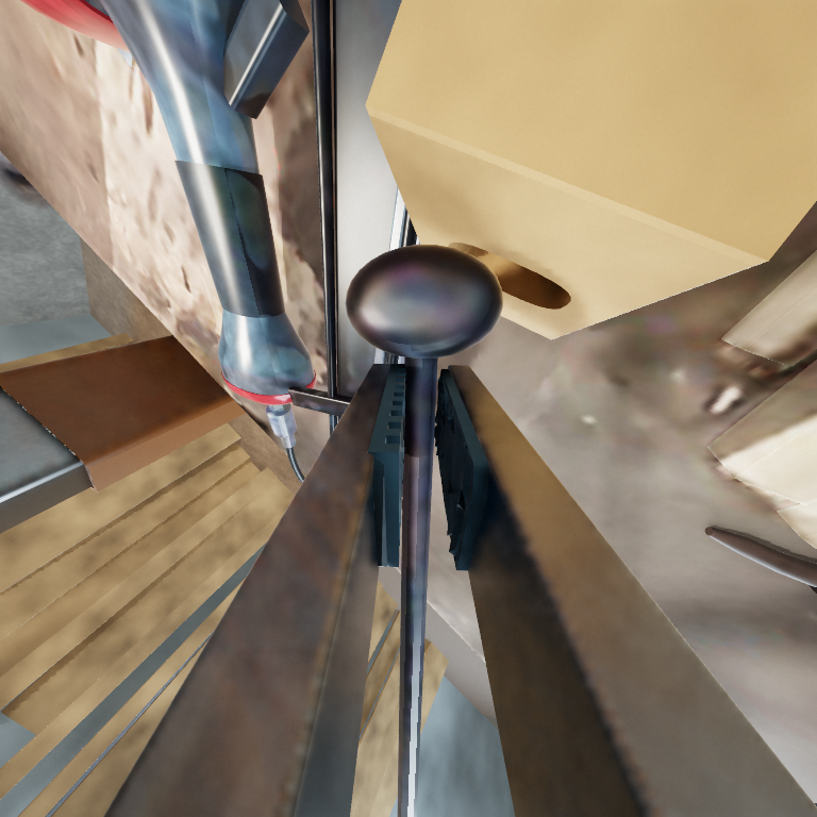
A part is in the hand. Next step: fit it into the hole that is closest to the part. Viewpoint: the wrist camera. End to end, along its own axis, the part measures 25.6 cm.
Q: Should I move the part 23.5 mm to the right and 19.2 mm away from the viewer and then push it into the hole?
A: No. Swing the part's rear end 25 degrees to the left, pivoting on its leading end. Then make that move, and push it straight in.
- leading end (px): (423, 251)
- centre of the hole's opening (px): (505, 278)
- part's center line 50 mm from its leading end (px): (417, 441)
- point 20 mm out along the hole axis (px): (472, 337)
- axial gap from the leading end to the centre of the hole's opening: 9.8 mm
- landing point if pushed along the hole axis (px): (442, 210)
